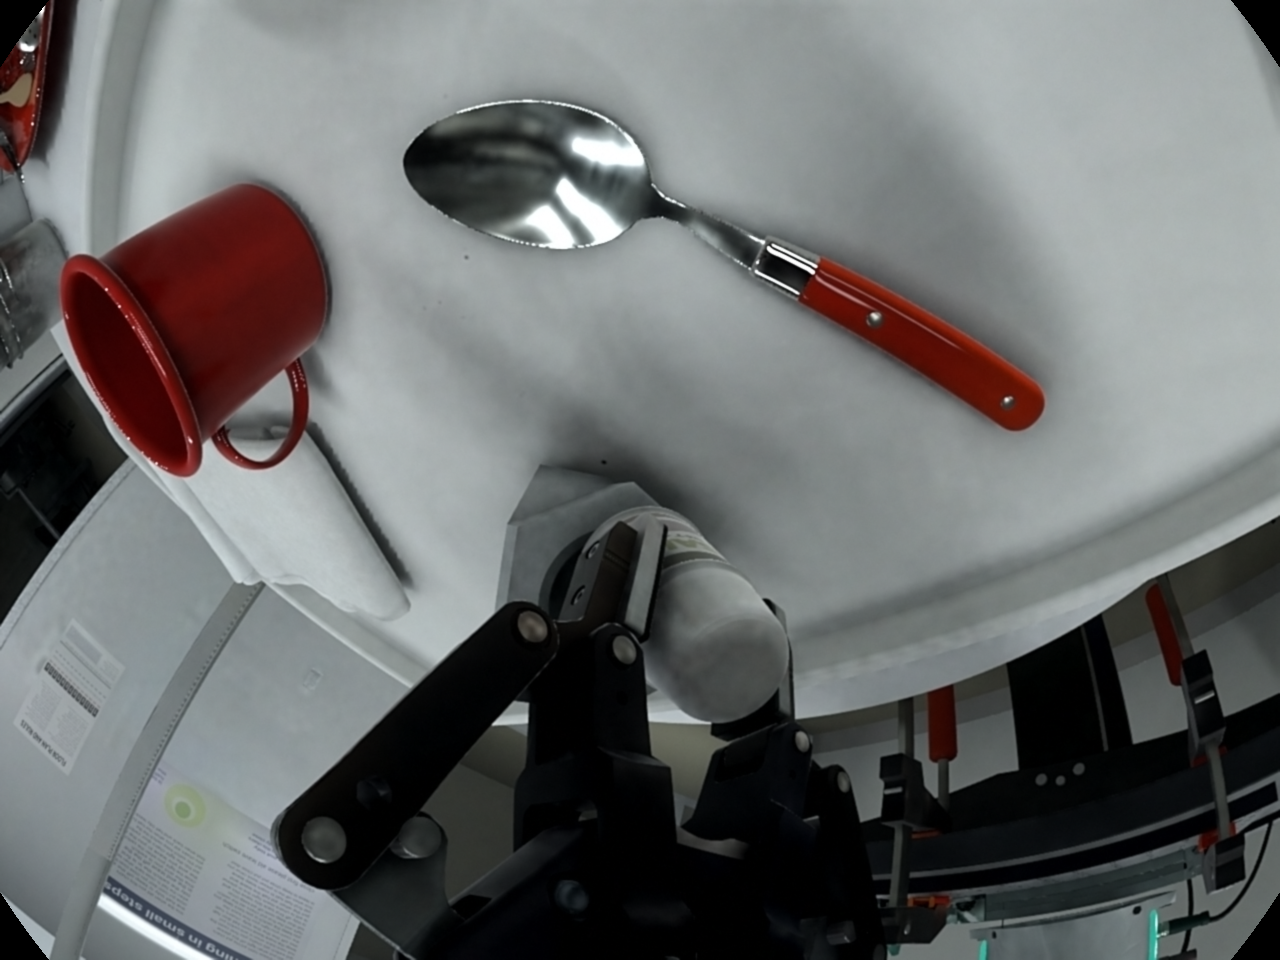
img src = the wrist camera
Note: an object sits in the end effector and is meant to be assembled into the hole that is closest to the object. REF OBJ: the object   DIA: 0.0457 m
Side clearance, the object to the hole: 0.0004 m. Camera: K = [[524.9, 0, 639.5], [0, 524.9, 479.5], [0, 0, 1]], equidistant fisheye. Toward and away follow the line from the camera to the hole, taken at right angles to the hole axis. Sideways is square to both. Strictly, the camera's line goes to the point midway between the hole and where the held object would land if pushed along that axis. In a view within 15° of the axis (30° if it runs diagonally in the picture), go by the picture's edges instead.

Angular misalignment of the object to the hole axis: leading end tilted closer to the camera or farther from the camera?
farther

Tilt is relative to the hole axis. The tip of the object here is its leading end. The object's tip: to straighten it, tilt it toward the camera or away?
Toward, by 2°.

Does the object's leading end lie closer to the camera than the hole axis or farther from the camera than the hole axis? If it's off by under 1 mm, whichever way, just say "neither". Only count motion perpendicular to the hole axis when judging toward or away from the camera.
farther

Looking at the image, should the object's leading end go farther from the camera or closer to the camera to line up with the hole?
closer

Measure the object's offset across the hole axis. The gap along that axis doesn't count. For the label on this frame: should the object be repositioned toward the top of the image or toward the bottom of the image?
Bottom

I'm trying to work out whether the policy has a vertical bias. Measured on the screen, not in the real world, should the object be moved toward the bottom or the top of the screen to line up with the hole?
Bottom

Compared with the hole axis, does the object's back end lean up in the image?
no

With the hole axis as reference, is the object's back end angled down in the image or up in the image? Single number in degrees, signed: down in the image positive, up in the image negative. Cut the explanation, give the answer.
+13
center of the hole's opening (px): (615, 605)
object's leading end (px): (644, 573)
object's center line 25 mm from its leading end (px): (668, 599)
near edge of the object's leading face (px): (583, 546)
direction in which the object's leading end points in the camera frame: [-0.27, -0.14, 0.95]
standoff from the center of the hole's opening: 5 mm
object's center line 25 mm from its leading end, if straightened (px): (678, 583)
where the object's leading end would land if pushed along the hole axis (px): (638, 571)
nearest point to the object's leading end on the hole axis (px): (621, 608)
